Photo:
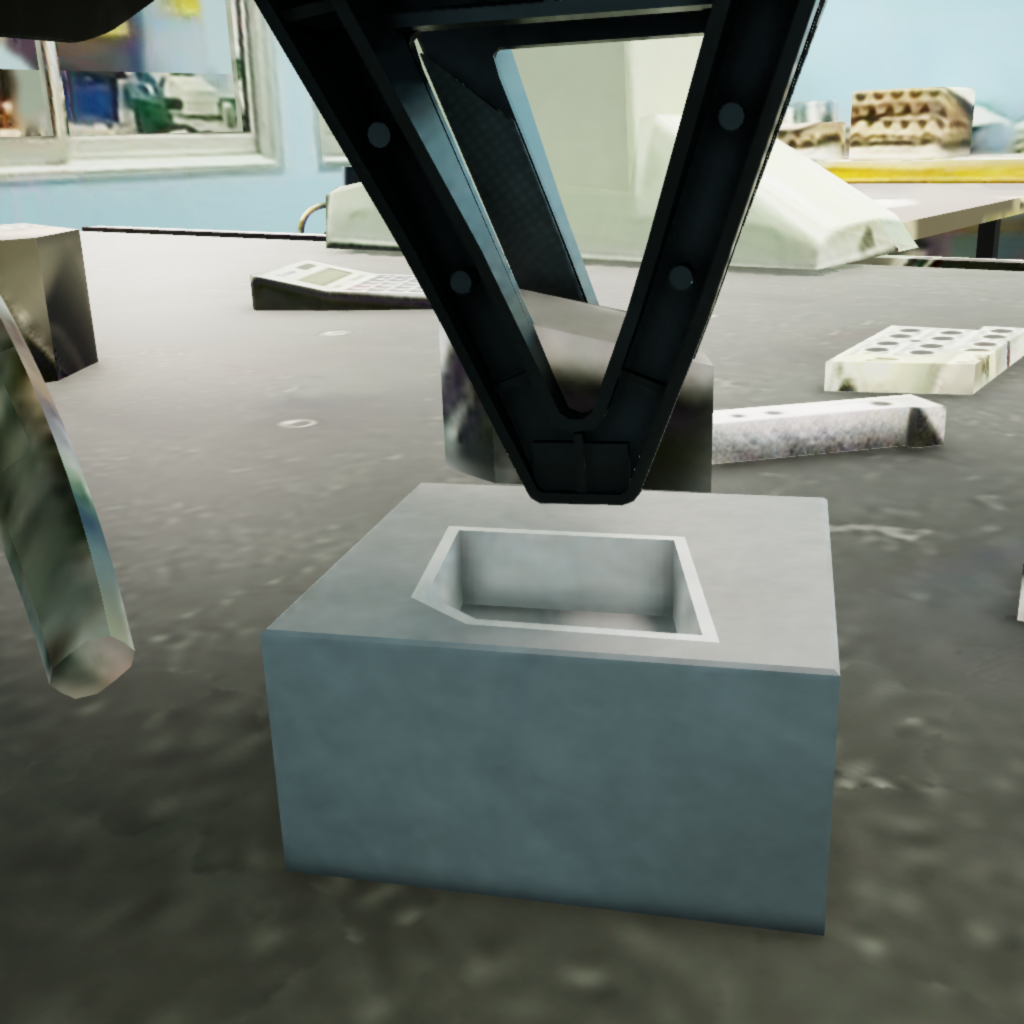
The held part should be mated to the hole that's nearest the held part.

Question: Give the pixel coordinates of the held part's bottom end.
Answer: (578, 453)

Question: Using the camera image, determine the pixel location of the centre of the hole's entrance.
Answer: (565, 576)

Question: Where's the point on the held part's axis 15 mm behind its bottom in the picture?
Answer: (576, 348)

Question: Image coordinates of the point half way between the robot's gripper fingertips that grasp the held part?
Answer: (597, 446)

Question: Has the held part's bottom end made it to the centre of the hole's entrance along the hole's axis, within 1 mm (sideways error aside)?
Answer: no

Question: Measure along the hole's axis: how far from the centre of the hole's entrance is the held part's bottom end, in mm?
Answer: 19 mm

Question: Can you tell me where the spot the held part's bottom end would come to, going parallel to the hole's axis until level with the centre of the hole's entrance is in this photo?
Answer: (580, 576)

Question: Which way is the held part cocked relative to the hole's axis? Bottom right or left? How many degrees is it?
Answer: 0°

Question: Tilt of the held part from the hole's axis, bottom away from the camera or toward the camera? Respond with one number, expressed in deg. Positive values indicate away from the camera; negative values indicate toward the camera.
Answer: 0

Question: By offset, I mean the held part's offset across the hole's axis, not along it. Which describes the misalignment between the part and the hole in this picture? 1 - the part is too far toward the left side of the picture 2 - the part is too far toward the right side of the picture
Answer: 2

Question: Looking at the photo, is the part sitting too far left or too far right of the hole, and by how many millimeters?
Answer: Too far right, 2 mm
